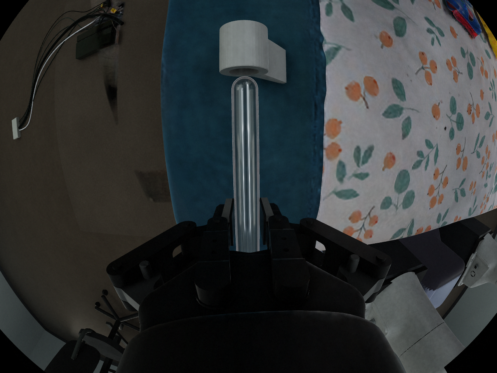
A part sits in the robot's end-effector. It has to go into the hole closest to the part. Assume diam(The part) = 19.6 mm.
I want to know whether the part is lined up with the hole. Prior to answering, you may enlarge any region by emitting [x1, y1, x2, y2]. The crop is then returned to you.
[170, 20, 320, 170]
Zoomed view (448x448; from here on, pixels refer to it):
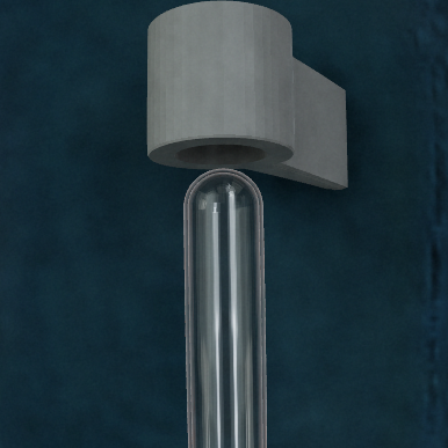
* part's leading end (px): (222, 170)
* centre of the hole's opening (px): (221, 155)
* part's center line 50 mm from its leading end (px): (226, 364)
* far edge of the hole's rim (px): (221, 164)
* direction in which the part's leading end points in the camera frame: [-0.02, -0.98, -0.21]
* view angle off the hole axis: 77 deg
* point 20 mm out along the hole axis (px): (221, 226)
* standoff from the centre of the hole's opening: 6 mm
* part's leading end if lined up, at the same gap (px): (221, 176)
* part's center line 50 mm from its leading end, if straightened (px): (225, 362)
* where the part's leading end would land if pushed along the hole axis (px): (222, 148)
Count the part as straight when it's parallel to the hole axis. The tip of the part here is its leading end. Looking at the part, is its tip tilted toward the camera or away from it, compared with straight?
away
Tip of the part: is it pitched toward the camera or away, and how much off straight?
Away, 7°
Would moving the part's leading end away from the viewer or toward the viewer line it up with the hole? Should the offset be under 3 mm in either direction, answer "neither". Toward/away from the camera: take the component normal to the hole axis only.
away
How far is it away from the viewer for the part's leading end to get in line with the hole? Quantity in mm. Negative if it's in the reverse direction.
8
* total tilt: 7 deg
